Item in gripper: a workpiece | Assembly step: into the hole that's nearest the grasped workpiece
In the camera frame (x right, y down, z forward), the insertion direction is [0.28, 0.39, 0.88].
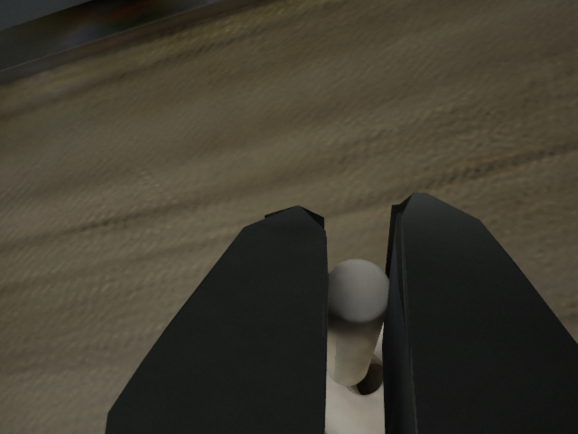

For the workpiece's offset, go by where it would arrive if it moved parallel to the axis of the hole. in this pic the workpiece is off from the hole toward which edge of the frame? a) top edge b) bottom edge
a
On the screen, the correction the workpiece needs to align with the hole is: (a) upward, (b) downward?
(b) downward
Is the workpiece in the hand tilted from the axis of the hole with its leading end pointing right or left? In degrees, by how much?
13 degrees left
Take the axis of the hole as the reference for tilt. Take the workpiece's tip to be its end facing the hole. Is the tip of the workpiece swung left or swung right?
It's swung left.
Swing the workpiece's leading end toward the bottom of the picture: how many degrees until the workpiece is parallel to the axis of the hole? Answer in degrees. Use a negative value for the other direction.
-4
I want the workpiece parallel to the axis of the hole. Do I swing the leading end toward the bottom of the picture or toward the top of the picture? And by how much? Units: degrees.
4 degrees up
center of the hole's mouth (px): (362, 373)
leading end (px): (346, 364)
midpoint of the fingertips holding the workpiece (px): (356, 253)
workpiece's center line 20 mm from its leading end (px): (349, 340)
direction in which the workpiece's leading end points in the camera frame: [0.06, 0.46, 0.89]
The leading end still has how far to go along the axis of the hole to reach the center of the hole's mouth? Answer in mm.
Unclear when looking along the axis: probably 6 to 20 mm. A look from the side would settle it.
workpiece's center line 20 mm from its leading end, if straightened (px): (326, 348)
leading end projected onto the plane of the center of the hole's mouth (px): (353, 369)
